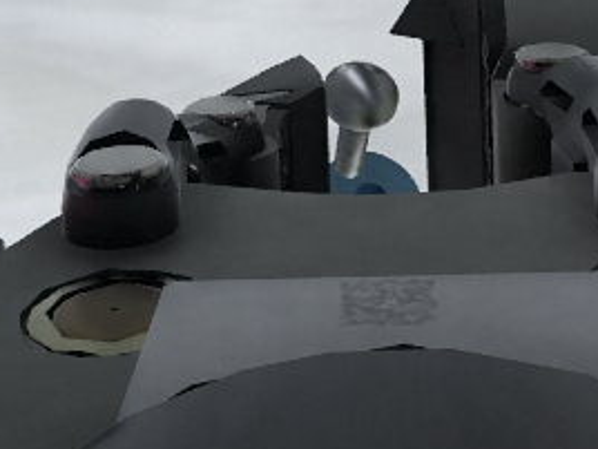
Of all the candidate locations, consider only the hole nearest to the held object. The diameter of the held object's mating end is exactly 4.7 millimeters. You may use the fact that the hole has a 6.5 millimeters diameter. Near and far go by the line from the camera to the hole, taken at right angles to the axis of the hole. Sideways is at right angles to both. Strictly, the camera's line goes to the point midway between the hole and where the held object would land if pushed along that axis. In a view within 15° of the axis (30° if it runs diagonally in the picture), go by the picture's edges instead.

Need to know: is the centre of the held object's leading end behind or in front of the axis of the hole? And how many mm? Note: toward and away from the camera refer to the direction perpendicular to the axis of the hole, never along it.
in front, 7.2 mm
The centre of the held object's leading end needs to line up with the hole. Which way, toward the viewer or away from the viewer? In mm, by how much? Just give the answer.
away, 7.2 mm
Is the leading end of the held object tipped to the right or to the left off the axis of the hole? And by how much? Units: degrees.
right, 12 degrees
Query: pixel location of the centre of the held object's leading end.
(348, 166)
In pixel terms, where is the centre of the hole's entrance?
(372, 199)
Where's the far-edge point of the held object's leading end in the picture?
(355, 156)
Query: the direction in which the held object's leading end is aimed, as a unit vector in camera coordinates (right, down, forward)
[-0.05, 0.68, 0.74]
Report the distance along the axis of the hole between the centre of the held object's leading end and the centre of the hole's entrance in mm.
14.8 mm
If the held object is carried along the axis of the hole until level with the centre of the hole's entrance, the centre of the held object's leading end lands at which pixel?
(321, 207)
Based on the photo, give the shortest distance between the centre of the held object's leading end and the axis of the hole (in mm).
9.6 mm
